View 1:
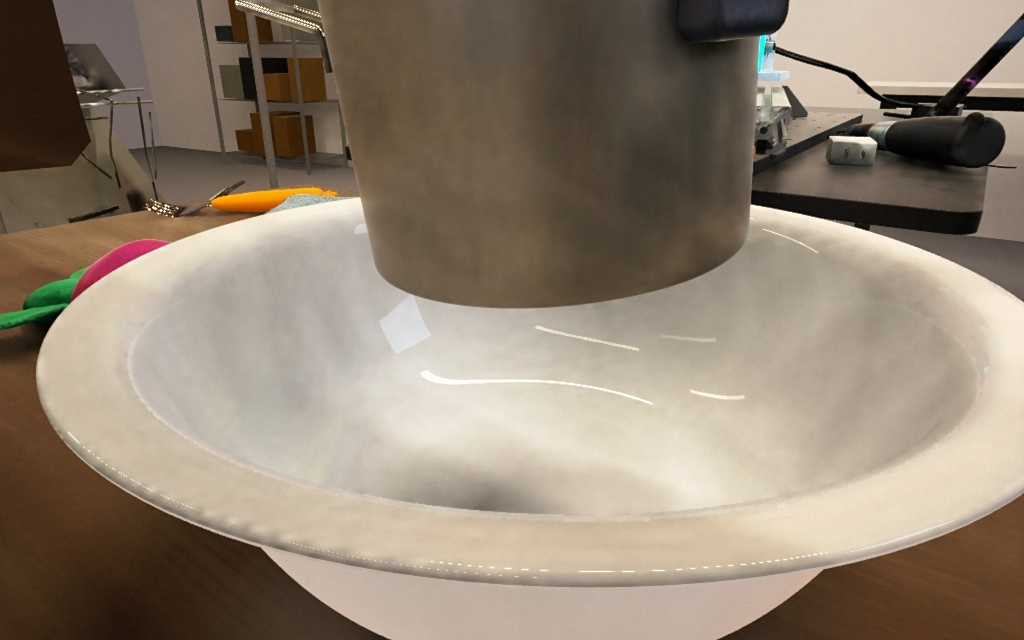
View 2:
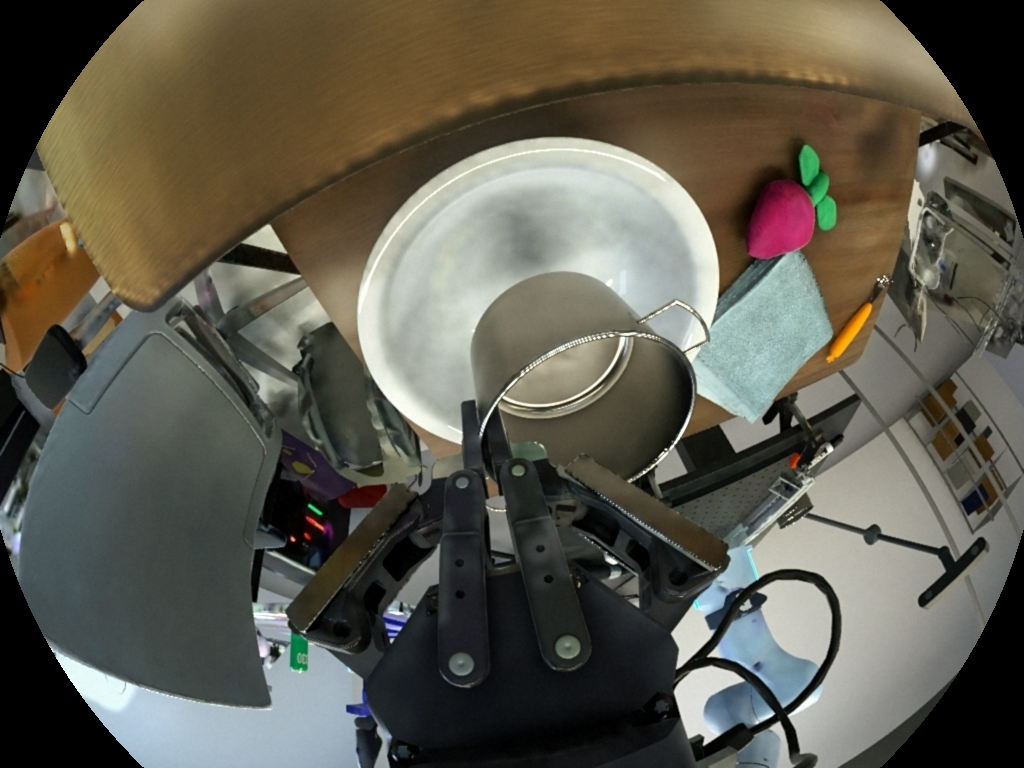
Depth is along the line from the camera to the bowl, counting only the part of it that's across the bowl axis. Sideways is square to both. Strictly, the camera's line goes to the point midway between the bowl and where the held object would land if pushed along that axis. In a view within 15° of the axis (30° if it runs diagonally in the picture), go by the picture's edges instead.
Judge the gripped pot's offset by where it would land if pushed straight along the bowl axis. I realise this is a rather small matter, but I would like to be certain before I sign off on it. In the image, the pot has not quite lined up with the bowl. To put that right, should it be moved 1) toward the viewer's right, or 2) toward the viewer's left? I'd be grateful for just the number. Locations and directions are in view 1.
2
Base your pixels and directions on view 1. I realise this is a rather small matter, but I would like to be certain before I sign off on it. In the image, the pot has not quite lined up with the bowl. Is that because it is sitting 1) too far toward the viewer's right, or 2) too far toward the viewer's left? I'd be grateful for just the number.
1
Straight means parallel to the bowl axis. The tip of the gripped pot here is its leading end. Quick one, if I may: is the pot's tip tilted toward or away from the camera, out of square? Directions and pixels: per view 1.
Away
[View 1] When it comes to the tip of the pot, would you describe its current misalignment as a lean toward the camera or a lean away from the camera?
Away
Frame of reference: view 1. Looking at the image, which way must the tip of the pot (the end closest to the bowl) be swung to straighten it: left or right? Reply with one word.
left
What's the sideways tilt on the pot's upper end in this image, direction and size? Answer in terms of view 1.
Left, 6°
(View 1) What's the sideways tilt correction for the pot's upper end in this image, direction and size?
Right, 6°
